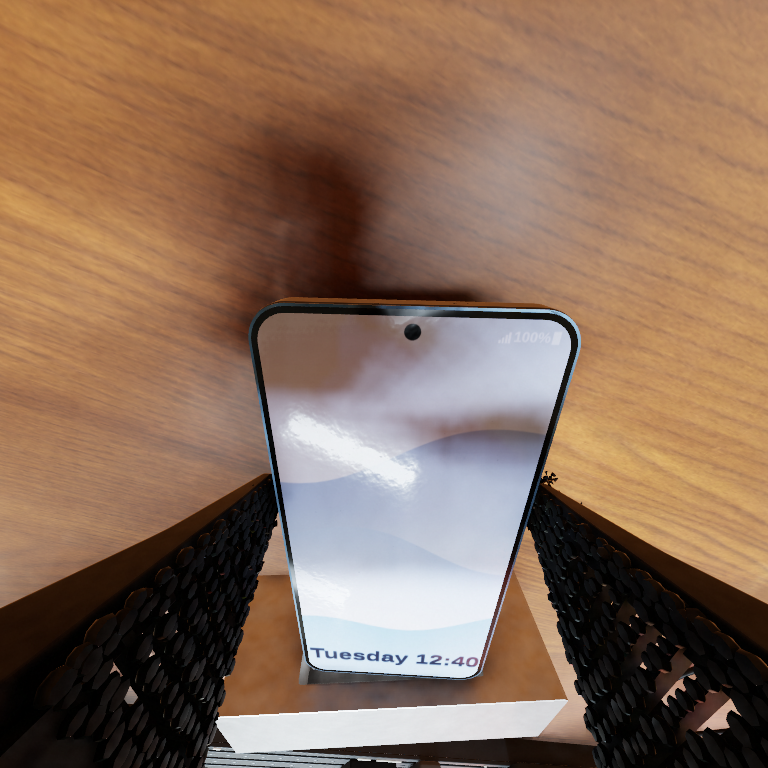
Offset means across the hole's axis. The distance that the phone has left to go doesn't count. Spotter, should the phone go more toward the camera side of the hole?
No

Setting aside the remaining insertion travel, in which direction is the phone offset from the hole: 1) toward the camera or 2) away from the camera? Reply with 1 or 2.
1

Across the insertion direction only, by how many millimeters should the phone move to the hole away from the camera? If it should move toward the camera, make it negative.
+1.6 mm

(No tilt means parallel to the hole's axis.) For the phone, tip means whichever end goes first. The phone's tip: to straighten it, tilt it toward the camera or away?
Away, by 4°.

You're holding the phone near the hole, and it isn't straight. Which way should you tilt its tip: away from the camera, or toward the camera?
away

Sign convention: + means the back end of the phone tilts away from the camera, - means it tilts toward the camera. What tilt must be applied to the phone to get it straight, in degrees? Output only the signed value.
-4

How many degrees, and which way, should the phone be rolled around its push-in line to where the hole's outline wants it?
5° counterclockwise.

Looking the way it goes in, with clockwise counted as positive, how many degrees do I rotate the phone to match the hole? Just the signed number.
-5
